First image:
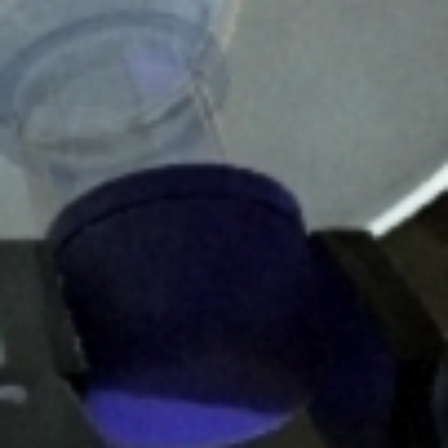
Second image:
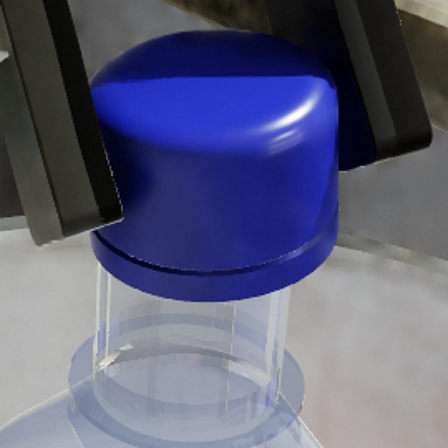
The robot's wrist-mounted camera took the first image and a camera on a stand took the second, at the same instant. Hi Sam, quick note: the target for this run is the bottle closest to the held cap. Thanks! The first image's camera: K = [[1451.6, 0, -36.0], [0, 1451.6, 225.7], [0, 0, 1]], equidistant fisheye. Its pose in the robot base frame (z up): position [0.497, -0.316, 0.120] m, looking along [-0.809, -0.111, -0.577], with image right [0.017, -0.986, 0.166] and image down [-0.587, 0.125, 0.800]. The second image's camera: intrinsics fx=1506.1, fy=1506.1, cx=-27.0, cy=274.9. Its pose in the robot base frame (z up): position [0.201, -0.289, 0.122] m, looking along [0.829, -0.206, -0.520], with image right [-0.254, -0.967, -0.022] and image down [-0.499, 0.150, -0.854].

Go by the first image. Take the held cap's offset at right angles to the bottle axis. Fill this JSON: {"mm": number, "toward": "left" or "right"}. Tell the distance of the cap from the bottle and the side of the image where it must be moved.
{"mm": 2.6, "toward": "left"}
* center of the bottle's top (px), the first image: [147, 227]
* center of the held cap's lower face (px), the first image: [173, 240]
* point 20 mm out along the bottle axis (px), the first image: [188, 368]
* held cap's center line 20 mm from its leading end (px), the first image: [195, 388]
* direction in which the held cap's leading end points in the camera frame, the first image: [-0.05, -0.83, 0.55]
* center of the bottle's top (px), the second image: [194, 251]
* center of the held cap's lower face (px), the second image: [212, 228]
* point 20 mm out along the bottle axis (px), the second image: [203, 110]
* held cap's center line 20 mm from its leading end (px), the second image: [207, 92]
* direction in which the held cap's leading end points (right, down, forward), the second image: [0.12, 0.81, 0.58]
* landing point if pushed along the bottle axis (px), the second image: [211, 246]
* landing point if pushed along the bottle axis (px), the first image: [168, 221]
